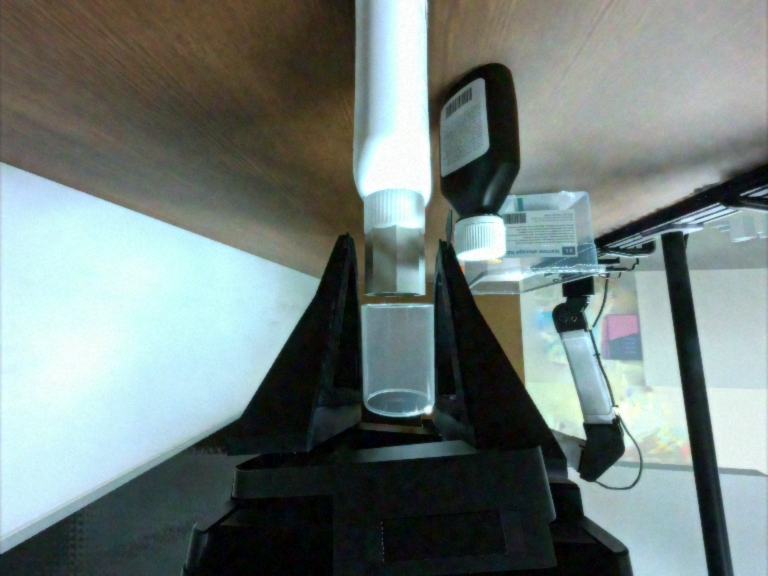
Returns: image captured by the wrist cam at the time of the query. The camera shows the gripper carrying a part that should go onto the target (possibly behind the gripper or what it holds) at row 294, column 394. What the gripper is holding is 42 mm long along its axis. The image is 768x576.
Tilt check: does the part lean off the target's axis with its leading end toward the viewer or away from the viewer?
toward
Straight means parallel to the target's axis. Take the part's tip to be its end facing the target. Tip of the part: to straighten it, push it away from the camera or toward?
Away
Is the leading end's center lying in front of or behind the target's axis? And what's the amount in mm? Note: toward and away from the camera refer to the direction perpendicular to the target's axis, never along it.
Unclear from this view: somewhere between 2.0 mm in front and 21.0 mm behind. I'd look again from closer, or from another side.
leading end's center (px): (397, 304)
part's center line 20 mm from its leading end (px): (398, 351)
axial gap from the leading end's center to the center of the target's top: 4.0 mm
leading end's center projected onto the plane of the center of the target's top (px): (397, 294)
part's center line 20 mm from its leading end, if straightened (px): (397, 351)
